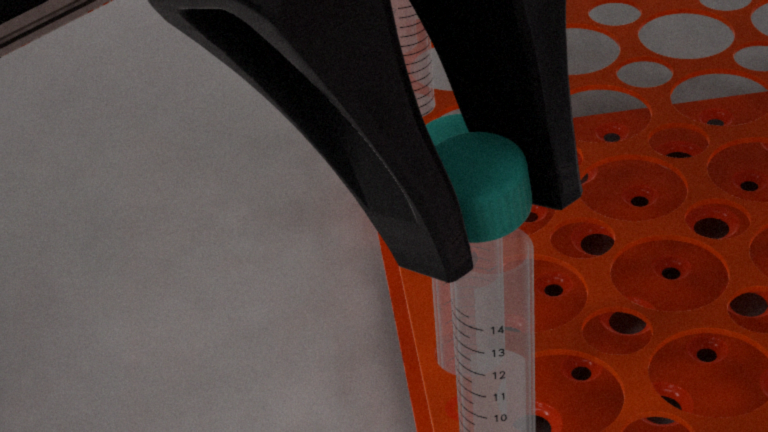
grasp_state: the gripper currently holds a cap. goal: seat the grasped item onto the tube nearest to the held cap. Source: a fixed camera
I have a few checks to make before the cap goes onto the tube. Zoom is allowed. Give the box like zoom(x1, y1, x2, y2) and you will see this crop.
zoom(390, 130, 560, 300)
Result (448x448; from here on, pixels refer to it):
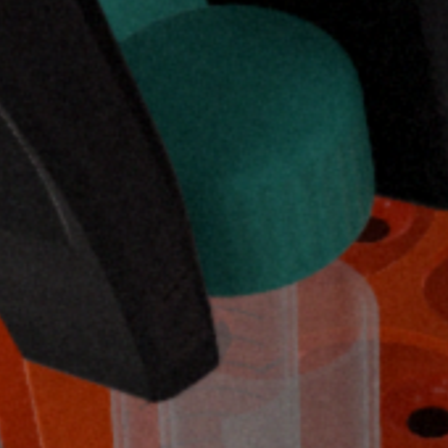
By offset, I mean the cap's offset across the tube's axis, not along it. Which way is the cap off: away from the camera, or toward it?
away
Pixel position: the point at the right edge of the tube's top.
(379, 308)
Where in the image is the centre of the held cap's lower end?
(230, 197)
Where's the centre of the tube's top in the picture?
(265, 313)
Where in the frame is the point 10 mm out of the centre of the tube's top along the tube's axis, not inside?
(260, 207)
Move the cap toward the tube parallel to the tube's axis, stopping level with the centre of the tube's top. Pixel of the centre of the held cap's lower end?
(235, 302)
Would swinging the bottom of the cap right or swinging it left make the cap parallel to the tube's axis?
Left
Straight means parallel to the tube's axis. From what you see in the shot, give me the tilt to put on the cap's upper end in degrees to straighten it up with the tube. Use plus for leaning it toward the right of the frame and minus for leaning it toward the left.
2°
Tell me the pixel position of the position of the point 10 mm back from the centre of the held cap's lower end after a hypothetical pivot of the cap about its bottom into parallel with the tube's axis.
(225, 88)
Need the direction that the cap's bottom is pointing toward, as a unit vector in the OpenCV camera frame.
[0.12, 0.72, 0.68]
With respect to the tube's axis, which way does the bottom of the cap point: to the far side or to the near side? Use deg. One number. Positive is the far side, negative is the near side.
+5
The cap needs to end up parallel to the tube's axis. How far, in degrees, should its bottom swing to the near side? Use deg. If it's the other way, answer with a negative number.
+5
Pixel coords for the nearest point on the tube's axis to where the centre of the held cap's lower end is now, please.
(260, 207)
